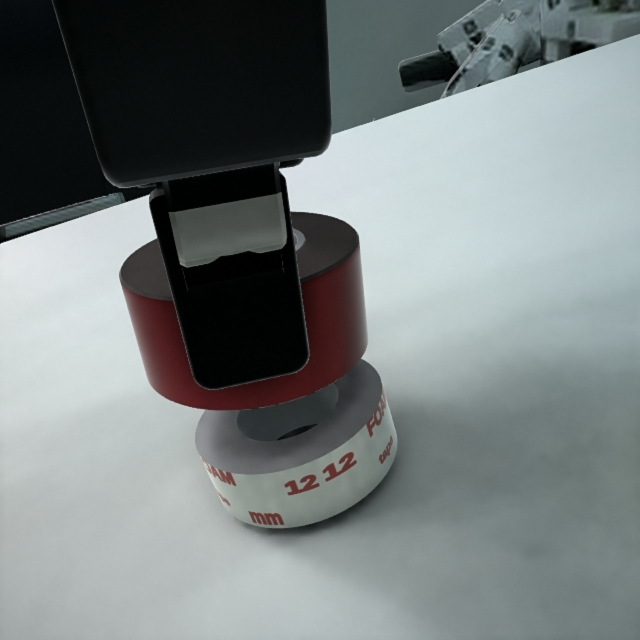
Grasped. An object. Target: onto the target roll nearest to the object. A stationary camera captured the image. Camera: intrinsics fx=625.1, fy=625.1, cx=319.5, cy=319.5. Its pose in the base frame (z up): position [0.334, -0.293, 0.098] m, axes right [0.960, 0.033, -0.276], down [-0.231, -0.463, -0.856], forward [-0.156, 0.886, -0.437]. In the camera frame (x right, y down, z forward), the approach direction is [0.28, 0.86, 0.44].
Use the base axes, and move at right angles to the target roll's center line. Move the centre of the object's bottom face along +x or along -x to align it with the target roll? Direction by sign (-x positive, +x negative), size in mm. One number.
-3.9
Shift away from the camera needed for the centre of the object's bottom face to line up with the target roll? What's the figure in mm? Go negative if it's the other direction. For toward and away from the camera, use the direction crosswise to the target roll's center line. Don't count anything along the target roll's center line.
-8.8
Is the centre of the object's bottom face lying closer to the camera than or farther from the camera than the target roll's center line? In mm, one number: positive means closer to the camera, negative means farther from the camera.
-8.8
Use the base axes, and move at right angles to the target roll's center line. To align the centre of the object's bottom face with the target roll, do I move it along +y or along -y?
-y
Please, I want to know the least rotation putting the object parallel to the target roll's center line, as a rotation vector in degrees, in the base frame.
[1, -9, 0]
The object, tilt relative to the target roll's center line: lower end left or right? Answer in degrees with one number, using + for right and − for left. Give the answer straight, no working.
-9
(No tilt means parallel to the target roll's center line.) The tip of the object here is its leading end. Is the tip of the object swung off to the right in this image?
No.
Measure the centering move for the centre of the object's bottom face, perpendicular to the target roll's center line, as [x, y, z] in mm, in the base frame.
[3.9, -8.0, 0.0]
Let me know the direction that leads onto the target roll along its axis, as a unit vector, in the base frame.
[0.00, 0.00, -1.00]
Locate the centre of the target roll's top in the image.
(287, 405)
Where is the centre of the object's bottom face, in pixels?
(258, 346)
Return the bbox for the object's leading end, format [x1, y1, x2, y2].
[146, 299, 367, 412]
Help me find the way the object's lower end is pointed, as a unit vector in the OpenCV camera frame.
[0.11, 0.89, 0.44]
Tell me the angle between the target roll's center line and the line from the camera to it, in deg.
58
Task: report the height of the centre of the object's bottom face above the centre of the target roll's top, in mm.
12.9
